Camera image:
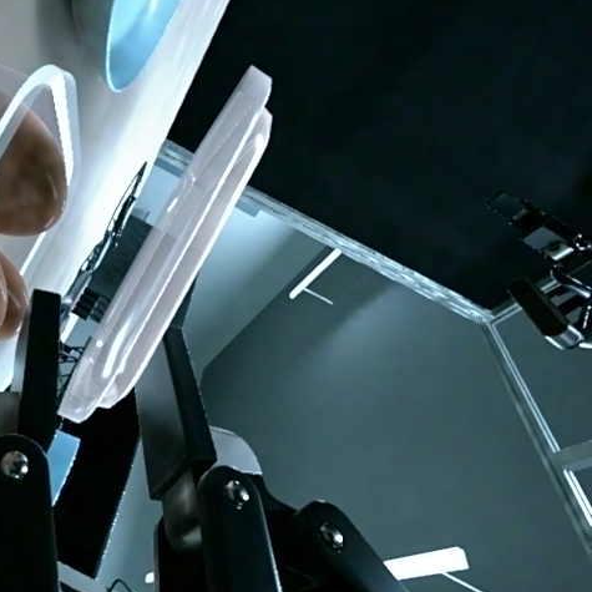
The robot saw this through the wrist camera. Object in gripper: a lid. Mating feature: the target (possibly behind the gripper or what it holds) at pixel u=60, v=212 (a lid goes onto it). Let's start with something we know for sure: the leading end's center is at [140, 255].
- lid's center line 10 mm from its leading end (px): [166, 269]
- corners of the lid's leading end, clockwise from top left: [278, 20], [46, 441], [77, 361], [181, 173]
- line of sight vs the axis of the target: 78.3°
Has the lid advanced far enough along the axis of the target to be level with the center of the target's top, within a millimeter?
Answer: no
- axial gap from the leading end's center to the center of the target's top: 30.1 mm
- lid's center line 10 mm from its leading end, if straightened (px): [166, 268]
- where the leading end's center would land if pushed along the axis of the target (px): [61, 213]
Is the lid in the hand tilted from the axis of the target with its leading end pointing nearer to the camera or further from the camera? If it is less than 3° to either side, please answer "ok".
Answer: ok
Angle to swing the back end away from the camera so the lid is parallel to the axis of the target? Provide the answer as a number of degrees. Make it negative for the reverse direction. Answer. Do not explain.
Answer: -0.7
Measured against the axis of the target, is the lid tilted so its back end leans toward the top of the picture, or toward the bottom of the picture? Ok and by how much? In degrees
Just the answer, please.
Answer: down, 1.4°
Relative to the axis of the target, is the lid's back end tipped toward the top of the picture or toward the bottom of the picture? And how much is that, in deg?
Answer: down, 1.4°
